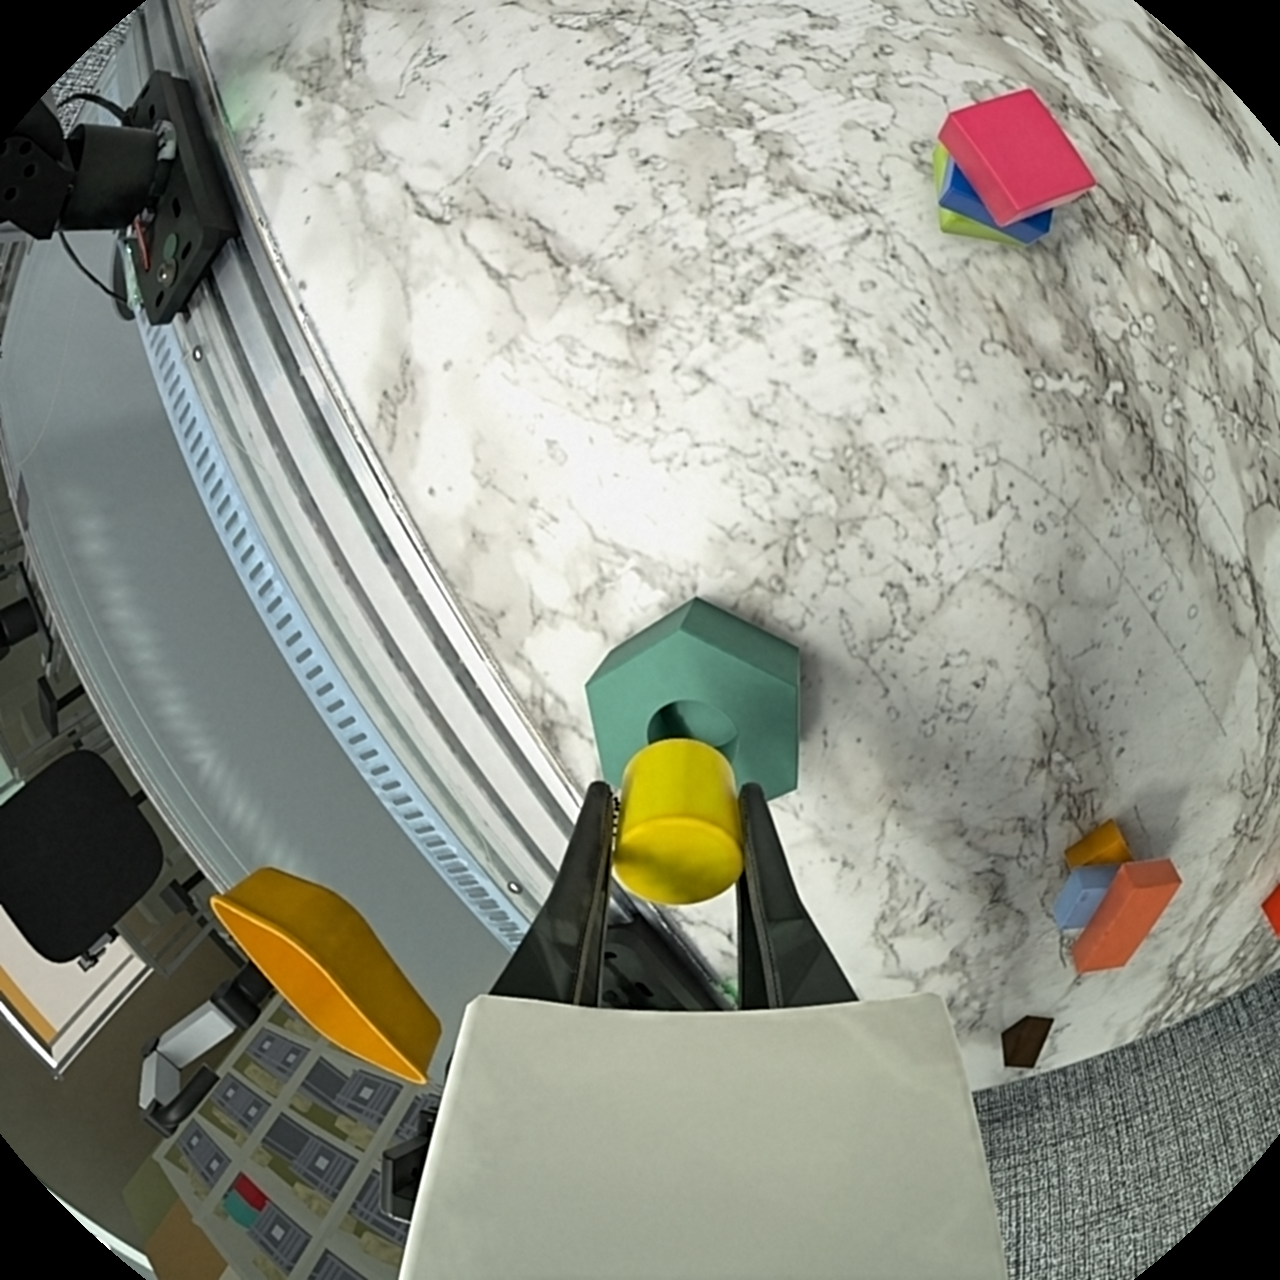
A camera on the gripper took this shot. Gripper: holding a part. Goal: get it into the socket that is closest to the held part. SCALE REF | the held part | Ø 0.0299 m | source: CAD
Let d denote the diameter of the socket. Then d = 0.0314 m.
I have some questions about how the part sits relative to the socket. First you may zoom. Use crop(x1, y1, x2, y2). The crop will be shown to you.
crop(530, 560, 860, 890)
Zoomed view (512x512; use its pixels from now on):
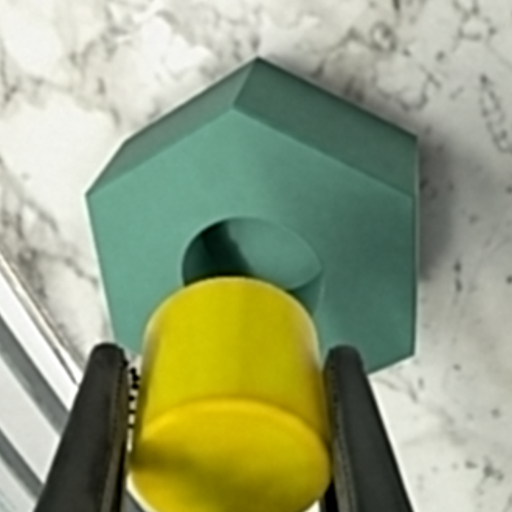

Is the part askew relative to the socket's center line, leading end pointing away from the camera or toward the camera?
away

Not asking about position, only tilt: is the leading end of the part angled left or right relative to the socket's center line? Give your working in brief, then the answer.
Leading end at (230, 345)
30 mm back along its center line: (230, 471)
If it were straight, that would be at (187, 468)
The difference has a component of 42.1 px right
At about 6.84 px/mm, that's 42.1 / 6.84 = 6.2 mm
Its tail end leans asin(6.2 / 30) = 12° that way, so its leading end points left
Answer: left

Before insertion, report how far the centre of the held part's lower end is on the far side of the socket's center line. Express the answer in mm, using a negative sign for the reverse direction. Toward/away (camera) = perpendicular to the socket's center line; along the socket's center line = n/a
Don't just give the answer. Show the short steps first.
Leading end at (230, 345), socket at (251, 279)
Gap along the axis ≈ 37.5 mm
Pushed straight in, it lands at (267, 235)
Its miss has a component of 46.9 px toward the camera
Scale that way ≈ 3.89 px/mm
Offset = 46.9 / 3.89 = 12.1 mm
Answer: -12.1

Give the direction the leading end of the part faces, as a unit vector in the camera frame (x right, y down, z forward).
[0.05, -0.41, 0.91]

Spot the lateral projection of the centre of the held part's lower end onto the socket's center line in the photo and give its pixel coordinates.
(213, 392)
